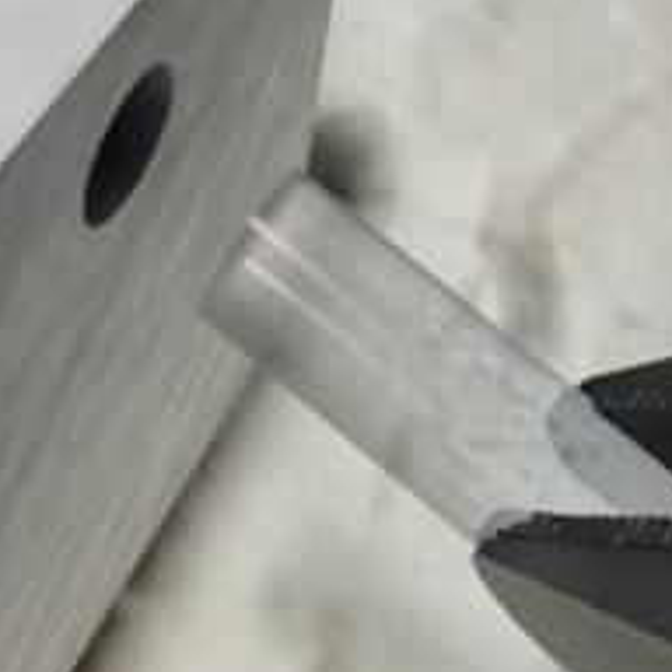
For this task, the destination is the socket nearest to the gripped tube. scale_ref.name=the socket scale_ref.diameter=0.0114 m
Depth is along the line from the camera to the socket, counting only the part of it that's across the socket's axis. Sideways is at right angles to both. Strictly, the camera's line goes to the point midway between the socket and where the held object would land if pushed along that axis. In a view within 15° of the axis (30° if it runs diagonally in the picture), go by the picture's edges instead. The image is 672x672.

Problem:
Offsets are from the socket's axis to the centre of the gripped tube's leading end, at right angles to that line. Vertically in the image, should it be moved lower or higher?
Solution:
Higher

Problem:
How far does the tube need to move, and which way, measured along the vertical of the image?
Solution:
1.7 mm toward the top

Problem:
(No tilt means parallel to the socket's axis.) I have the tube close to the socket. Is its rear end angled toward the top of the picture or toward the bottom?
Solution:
Bottom

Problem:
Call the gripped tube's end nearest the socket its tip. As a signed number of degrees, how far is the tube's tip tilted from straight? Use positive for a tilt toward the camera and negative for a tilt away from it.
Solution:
+6°

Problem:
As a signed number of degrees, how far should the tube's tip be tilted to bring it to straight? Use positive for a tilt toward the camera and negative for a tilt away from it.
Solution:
-6°

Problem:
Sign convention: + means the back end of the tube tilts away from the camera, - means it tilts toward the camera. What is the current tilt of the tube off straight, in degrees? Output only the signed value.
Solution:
+6
